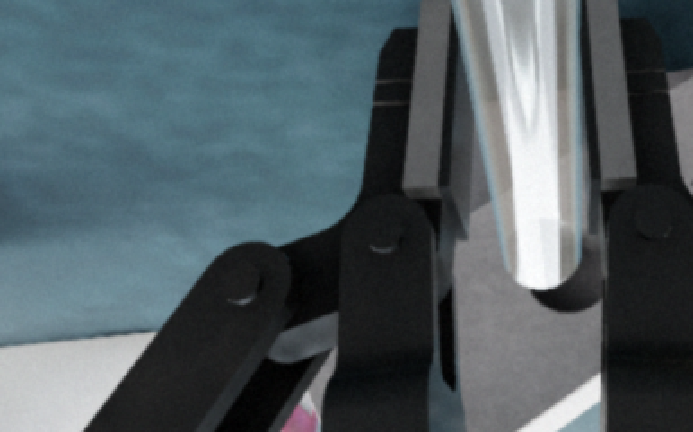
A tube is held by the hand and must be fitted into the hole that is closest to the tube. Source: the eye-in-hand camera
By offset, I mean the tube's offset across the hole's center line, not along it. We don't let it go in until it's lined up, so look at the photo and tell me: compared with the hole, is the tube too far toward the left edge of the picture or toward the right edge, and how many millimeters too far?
Toward the left edge, 5.8 mm
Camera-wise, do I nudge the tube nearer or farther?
nearer
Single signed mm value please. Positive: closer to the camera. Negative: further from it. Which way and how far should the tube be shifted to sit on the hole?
3.0
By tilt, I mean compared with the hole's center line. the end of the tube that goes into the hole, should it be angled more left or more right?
right
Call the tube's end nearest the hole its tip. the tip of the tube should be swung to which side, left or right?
right
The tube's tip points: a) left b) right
a
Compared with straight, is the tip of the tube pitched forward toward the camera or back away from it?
The tip is pitched forward toward the camera.
